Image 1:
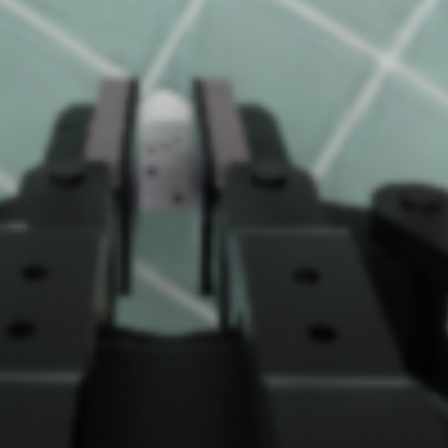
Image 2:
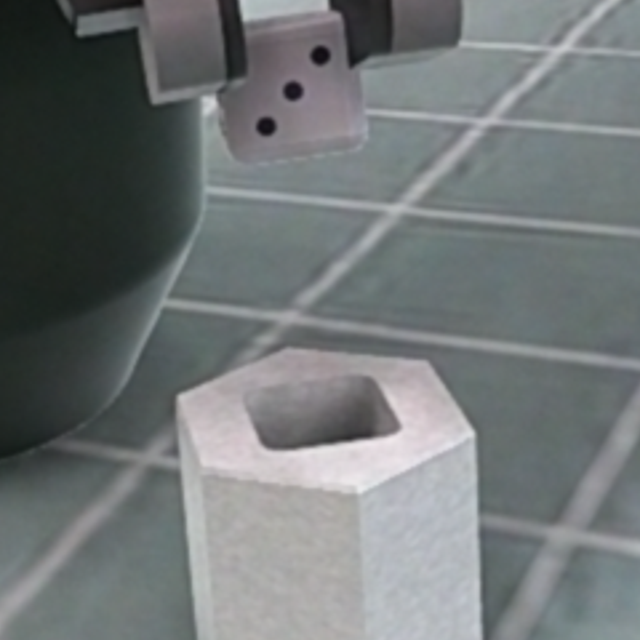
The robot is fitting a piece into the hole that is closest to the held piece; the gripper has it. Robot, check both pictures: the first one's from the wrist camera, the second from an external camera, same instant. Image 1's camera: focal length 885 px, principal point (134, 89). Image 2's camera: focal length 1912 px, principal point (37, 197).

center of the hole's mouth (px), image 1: (165, 149)
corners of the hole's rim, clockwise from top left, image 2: (237, 390), (371, 371), (407, 434), (264, 454)
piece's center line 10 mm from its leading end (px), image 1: (164, 182)
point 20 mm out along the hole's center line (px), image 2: (306, 196)
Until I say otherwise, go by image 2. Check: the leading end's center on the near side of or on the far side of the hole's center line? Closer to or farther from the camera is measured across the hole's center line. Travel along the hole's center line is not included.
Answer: far side
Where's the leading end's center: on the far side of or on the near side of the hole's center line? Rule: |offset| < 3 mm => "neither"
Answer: neither
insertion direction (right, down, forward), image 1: [0.07, 0.01, 1.00]
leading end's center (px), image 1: (164, 165)
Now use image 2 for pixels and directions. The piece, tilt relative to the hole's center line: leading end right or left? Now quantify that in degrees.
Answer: 4° right
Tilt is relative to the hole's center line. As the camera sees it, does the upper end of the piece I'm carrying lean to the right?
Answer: No
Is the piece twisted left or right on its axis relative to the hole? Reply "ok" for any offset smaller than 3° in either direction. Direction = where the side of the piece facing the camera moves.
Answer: left
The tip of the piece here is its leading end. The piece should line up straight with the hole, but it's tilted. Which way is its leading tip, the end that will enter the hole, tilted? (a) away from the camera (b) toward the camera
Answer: b
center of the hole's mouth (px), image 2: (319, 411)
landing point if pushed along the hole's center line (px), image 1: (167, 157)
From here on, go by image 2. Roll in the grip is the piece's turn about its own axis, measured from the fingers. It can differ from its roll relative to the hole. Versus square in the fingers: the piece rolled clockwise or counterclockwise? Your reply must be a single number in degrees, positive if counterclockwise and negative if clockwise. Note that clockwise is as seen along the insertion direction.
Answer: -1
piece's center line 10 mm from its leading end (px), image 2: (279, 34)
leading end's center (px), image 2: (295, 154)
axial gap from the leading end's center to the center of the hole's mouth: 23.2 mm
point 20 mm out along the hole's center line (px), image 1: (162, 155)
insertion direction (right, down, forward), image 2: [0.11, 0.93, 0.35]
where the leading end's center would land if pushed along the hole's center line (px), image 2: (311, 403)
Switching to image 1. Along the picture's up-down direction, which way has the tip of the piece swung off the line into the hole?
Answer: Upward
